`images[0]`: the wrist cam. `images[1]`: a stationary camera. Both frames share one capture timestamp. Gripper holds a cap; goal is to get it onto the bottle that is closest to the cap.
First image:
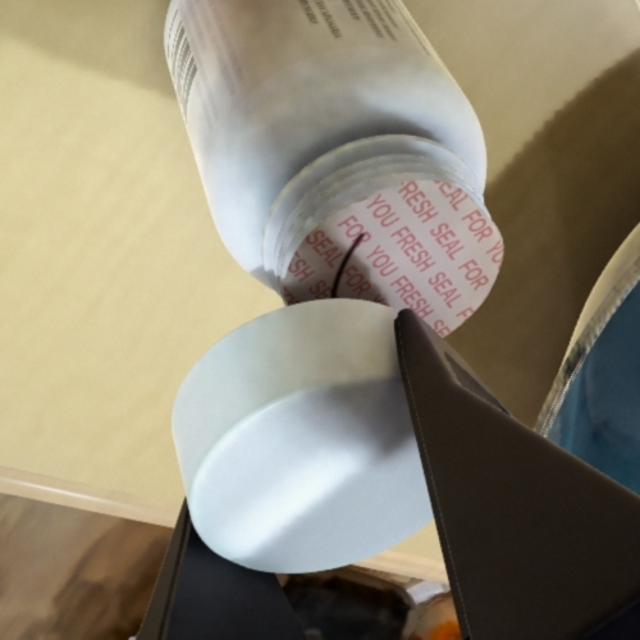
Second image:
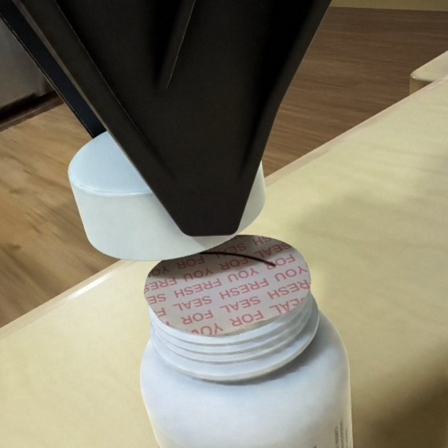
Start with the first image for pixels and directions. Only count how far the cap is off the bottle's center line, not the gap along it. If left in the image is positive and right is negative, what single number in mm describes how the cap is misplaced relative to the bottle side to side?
+20.8 mm
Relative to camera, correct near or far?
Near
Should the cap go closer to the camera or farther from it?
Closer
